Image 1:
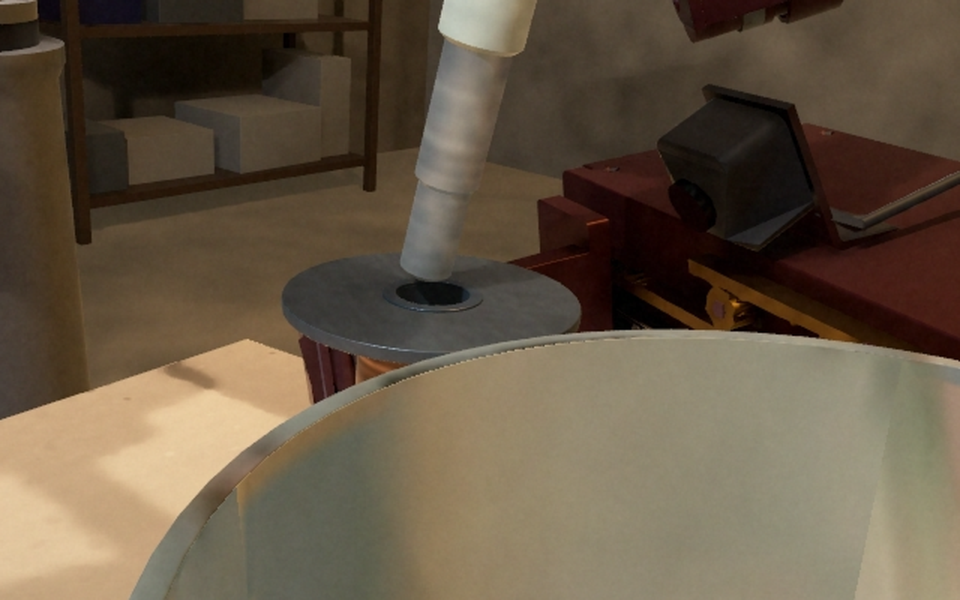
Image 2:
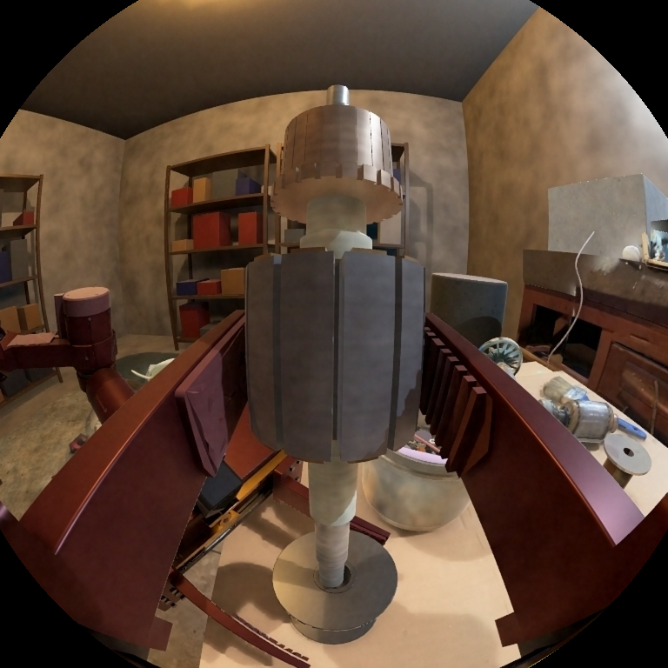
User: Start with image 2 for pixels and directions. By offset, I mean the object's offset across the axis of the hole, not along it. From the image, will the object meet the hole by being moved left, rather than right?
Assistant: No
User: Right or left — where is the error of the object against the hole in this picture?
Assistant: Left
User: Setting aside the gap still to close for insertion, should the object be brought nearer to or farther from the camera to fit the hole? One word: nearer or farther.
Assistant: farther
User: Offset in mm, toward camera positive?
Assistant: 3.5 mm
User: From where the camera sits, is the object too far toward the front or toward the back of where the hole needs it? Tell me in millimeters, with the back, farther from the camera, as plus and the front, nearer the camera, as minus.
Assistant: -3.5 mm
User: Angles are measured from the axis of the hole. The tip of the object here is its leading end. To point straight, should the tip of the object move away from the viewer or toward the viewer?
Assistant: away
